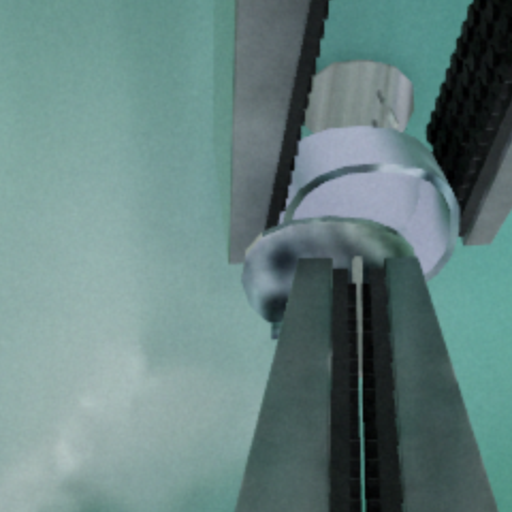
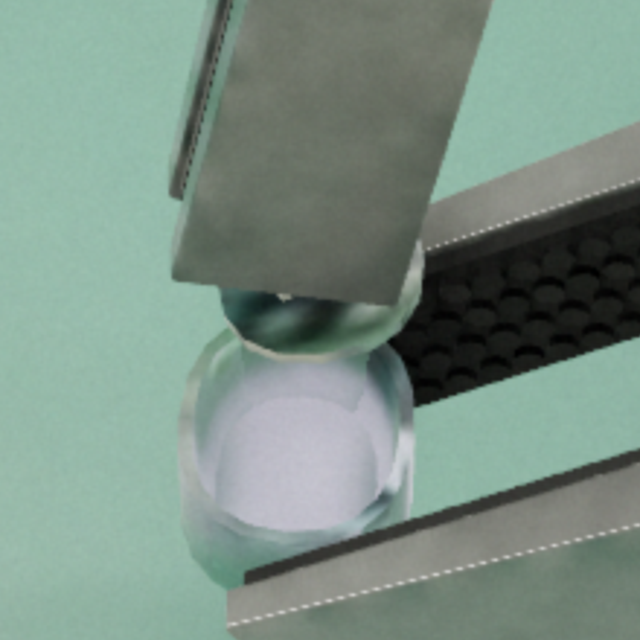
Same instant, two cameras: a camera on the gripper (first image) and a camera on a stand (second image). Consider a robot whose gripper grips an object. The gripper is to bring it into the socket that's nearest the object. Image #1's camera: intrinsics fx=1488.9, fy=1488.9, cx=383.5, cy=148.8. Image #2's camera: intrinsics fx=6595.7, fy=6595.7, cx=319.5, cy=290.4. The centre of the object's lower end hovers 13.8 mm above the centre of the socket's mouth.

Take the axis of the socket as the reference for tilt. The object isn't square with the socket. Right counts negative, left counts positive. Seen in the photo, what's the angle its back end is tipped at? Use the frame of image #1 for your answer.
13°
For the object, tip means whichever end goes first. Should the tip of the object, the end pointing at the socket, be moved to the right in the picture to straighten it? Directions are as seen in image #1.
No
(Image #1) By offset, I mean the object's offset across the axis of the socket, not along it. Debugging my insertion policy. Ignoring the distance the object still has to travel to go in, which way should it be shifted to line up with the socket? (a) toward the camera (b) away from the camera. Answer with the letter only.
b
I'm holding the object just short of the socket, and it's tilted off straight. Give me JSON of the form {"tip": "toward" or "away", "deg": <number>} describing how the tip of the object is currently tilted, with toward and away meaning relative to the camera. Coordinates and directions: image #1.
{"tip": "toward", "deg": 4}
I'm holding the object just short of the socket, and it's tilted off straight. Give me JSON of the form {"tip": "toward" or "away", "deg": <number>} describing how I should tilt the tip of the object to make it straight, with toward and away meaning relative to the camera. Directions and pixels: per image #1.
{"tip": "away", "deg": 4}
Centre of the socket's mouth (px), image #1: (371, 231)
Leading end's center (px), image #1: (330, 273)
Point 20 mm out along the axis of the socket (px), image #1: (402, 306)
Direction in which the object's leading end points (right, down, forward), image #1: [-0.03, -0.58, 0.81]
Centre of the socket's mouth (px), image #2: (297, 426)
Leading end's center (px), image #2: (320, 273)
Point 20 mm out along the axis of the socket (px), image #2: (298, 312)
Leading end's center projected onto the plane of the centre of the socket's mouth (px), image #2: (319, 351)
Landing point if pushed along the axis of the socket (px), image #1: (312, 223)
